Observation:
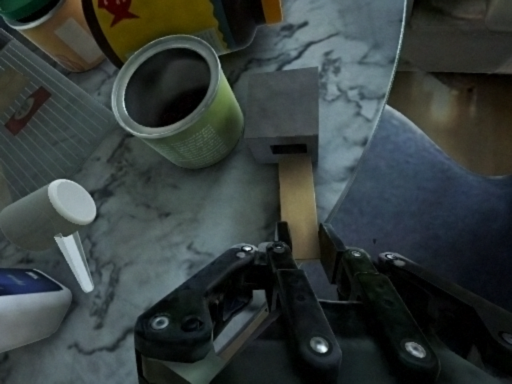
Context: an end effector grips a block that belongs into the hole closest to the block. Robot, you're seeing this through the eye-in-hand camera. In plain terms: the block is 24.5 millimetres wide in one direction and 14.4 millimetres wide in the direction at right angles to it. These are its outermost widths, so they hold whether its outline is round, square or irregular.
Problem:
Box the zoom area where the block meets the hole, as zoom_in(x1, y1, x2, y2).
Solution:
zoom_in(190, 110, 390, 310)
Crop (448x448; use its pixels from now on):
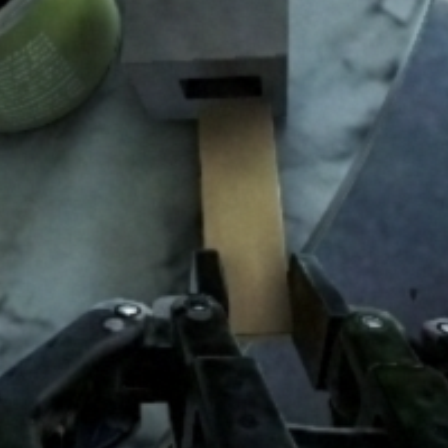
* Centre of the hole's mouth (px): (221, 88)
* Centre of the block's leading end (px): (234, 116)
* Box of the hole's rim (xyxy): [177, 75, 262, 99]
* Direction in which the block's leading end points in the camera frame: [0.00, -0.92, 0.39]
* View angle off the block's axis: 60 degrees
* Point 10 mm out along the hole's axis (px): (220, 116)
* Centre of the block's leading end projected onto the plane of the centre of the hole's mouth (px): (234, 105)
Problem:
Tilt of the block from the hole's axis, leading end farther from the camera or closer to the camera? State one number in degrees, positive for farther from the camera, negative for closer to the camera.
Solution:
+7
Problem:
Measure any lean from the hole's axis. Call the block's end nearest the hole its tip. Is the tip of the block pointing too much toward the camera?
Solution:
No
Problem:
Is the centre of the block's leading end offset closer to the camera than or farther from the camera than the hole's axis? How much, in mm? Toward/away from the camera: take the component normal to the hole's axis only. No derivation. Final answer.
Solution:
14.4 mm farther
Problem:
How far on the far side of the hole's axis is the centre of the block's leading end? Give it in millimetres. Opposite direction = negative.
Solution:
+14.4
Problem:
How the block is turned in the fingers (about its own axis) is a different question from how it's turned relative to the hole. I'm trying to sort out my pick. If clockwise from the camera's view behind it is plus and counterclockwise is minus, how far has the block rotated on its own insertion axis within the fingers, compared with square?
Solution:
-11°
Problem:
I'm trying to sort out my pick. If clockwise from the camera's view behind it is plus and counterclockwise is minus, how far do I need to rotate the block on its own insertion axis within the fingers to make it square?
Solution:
11°
